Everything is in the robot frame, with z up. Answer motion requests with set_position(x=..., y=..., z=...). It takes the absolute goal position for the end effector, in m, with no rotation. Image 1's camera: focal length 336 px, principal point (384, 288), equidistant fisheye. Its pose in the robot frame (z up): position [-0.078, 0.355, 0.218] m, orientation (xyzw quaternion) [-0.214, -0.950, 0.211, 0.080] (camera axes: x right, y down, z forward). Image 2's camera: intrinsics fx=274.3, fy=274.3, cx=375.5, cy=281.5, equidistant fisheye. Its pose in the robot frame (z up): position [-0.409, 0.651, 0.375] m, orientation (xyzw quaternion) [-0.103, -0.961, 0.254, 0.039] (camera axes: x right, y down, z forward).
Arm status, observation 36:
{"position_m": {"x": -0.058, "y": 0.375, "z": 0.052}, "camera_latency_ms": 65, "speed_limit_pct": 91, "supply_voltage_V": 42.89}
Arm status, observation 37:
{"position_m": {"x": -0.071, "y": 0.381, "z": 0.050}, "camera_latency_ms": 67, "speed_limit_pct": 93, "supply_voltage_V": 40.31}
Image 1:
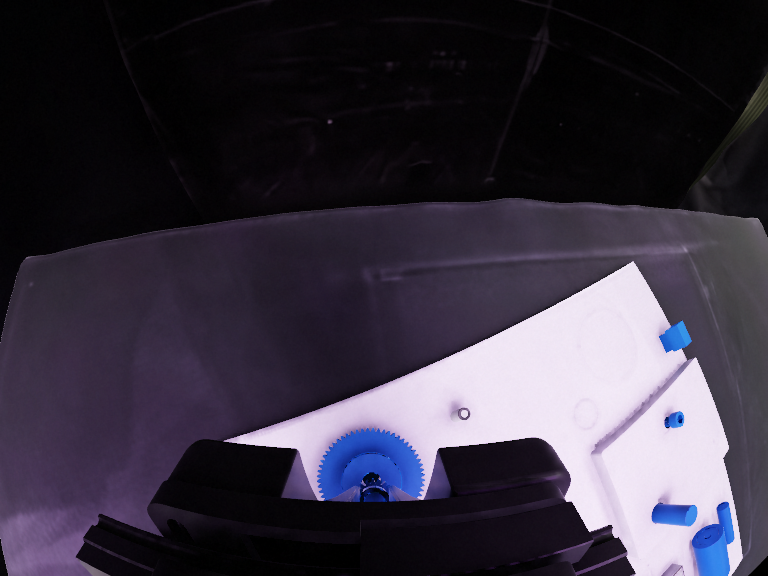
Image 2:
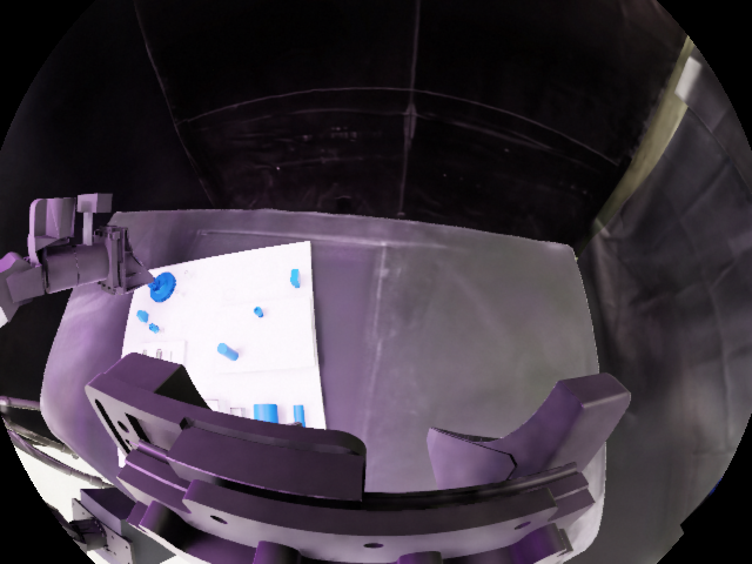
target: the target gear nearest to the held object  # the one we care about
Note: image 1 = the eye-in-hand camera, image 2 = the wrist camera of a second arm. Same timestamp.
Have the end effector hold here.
set_position(x=-0.071, y=0.381, z=0.050)
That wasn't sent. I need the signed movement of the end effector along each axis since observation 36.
{"x": -0.013, "y": 0.006, "z": -0.002}
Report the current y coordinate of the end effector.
0.381
